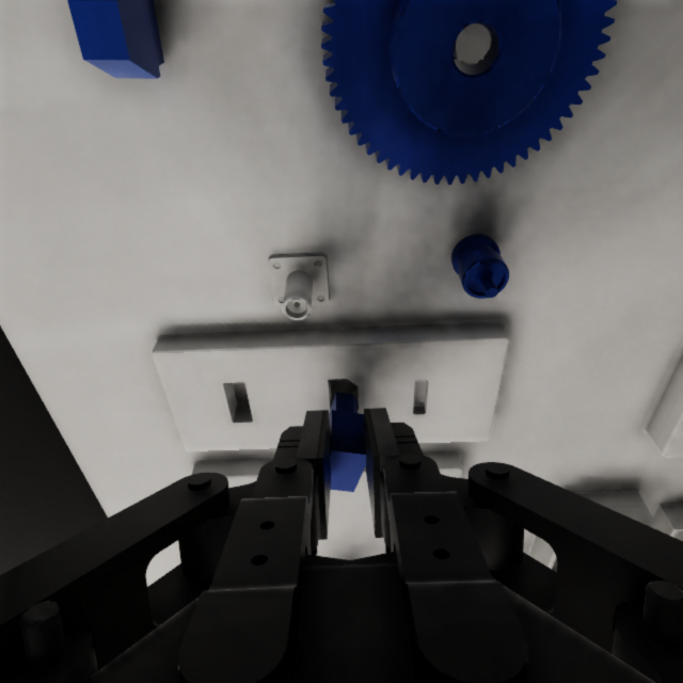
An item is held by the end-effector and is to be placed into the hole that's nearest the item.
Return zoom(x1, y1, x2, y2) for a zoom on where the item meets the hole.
zoom(260, 370, 400, 510)
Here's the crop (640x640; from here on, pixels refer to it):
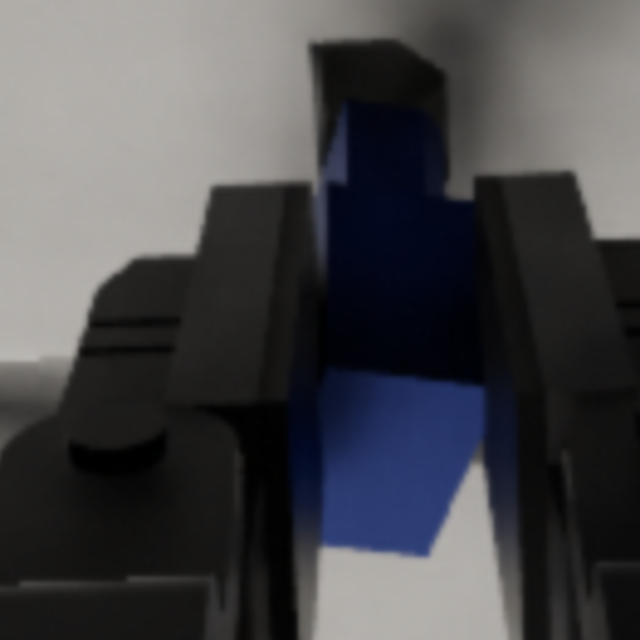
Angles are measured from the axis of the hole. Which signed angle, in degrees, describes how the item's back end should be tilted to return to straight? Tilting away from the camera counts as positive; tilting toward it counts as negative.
-4°
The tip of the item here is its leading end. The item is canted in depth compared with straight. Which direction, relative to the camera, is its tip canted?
Toward the camera
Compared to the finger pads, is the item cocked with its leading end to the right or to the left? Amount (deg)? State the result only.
0°
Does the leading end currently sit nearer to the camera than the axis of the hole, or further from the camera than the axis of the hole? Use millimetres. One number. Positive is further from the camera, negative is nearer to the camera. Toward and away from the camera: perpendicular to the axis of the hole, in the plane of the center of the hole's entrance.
3.6
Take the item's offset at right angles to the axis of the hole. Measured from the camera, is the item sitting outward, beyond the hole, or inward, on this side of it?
Outward
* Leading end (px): (373, 176)
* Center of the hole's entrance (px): (380, 131)
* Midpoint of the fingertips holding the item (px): (401, 354)
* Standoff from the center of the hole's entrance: 1.2 mm
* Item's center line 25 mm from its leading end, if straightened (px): (377, 435)
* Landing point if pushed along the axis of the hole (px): (373, 164)
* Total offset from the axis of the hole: 3.7 mm
